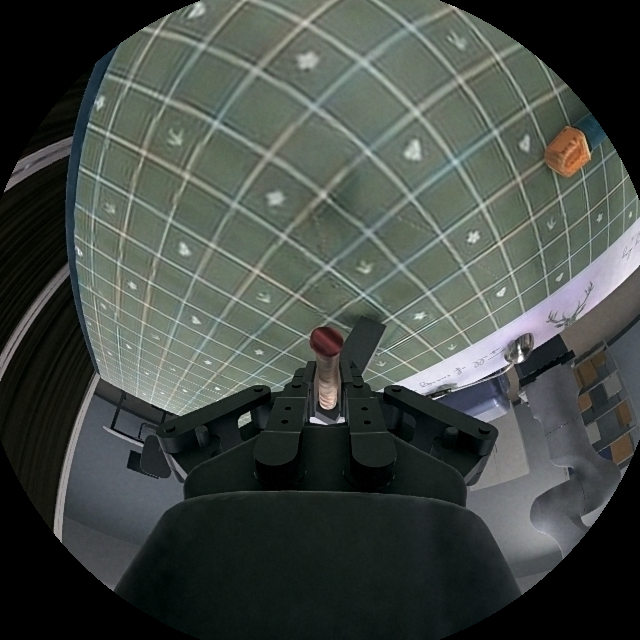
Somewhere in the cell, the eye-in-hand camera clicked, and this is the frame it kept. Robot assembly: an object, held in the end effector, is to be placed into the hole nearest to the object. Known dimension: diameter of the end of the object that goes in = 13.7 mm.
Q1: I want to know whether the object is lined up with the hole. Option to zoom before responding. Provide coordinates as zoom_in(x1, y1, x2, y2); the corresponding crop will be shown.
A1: zoom_in(280, 340, 380, 440)
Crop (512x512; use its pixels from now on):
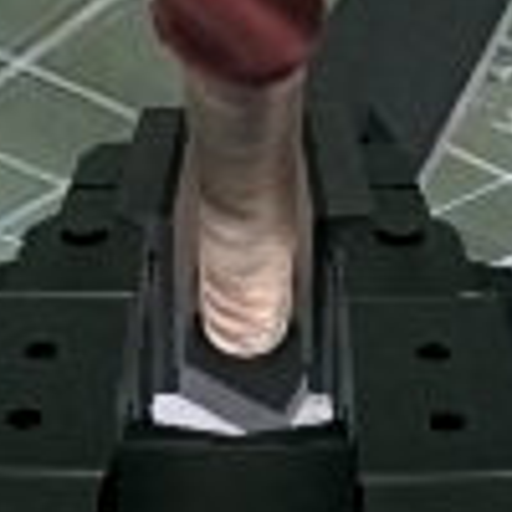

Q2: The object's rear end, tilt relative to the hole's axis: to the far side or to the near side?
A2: far side

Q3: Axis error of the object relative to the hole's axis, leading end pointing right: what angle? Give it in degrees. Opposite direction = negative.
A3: 1

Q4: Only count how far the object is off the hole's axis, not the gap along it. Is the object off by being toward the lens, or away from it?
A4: Toward the lens, 5.4 mm.

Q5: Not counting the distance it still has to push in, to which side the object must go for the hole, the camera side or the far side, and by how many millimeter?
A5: To the far side, 5.4 mm.
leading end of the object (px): (245, 319)
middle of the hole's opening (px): (245, 308)
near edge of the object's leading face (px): (243, 358)
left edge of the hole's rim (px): (189, 305)
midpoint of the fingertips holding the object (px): (244, 197)
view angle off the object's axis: 24 degrees
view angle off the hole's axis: 22 degrees
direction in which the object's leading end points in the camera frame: [0.03, 0.70, 0.71]
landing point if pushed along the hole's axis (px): (245, 337)
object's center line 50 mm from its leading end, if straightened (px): (253, 171)
